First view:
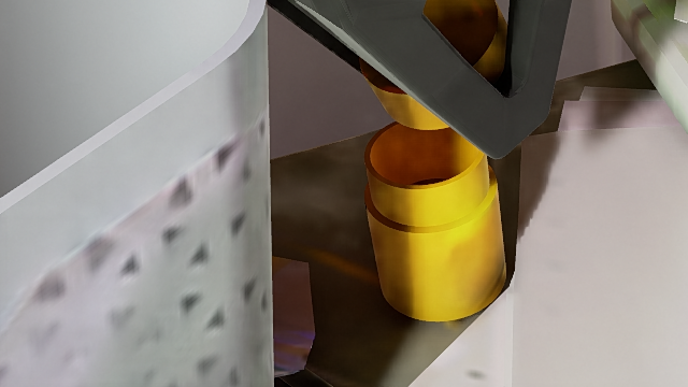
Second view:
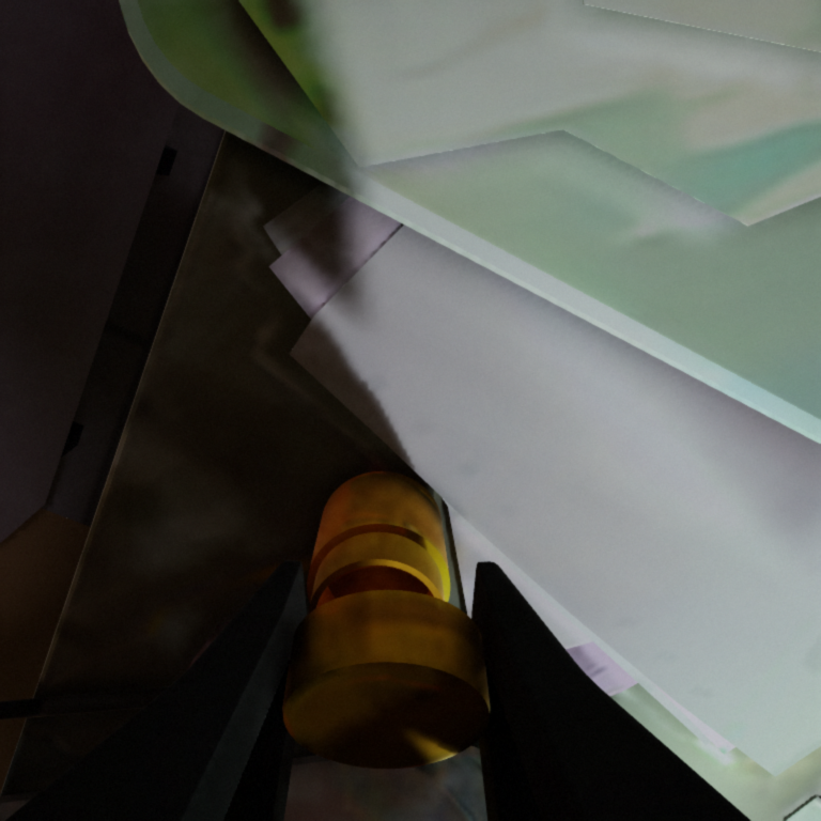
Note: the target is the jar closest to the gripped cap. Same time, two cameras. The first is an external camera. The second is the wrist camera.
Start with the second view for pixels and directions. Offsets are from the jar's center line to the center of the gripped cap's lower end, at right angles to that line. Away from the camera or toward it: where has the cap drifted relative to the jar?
Toward it
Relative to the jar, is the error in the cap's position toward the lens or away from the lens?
Toward the lens
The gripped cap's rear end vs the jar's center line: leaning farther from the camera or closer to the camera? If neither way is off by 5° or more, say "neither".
Farther
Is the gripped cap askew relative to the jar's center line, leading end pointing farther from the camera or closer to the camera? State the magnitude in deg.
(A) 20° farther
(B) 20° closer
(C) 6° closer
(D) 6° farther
B
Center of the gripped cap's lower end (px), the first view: [447, 70]
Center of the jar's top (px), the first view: [424, 150]
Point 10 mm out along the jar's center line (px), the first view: [418, 110]
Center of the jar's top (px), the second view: [377, 620]
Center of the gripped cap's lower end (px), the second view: [387, 650]
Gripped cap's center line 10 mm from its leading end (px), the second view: [386, 714]
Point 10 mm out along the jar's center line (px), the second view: [375, 657]
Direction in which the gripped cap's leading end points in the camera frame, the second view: [-0.01, -0.60, 0.80]
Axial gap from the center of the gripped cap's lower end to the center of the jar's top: 17 mm
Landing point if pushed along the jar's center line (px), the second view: [389, 587]
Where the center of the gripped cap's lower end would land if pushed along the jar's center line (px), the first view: [456, 138]
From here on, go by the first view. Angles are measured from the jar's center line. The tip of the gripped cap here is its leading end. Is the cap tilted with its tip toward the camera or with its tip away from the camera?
It's tilted 12° with its tip away from the camera.
